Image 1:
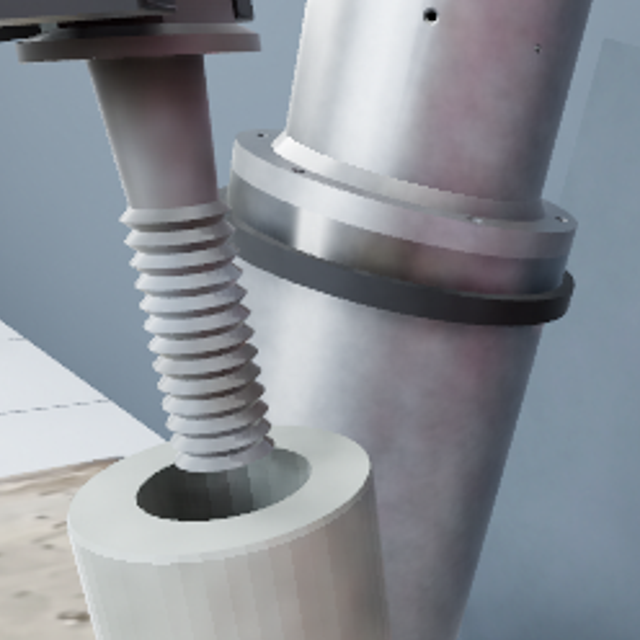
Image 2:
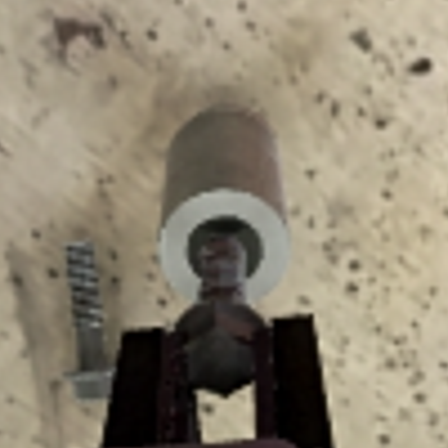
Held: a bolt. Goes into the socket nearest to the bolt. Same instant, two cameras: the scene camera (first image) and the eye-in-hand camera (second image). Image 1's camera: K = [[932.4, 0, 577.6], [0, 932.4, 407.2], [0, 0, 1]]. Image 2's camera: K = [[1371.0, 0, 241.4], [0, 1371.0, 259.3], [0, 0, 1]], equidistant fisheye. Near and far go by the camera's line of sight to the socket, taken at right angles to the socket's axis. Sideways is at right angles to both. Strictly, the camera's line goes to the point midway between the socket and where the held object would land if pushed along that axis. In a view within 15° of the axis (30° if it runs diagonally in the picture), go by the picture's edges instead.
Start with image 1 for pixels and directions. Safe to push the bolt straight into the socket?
Yes. It's lined up and straight, so guide it straight in.
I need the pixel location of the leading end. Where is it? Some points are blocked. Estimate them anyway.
[225, 451]
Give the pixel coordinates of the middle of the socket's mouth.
[225, 480]
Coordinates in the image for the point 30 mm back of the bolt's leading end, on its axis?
[145, 57]
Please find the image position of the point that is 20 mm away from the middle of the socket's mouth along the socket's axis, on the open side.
[181, 238]
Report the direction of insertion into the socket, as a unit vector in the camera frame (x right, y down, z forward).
[0.02, 0.93, 0.38]
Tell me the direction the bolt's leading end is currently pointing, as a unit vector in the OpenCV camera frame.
[0.05, 0.93, 0.37]
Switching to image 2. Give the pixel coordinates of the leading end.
[223, 255]
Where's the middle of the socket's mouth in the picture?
[224, 251]
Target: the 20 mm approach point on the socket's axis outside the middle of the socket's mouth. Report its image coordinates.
[224, 302]
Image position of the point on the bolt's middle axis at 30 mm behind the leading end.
[221, 341]
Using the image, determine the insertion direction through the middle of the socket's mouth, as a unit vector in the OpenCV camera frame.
[-0.02, -0.42, 0.91]
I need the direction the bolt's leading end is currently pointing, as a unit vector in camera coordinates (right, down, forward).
[0.00, -0.45, 0.90]
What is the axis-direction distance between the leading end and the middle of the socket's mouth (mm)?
2.5 mm
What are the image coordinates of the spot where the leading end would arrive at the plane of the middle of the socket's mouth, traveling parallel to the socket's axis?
[223, 249]
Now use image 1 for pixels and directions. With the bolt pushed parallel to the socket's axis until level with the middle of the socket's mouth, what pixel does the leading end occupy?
[230, 479]
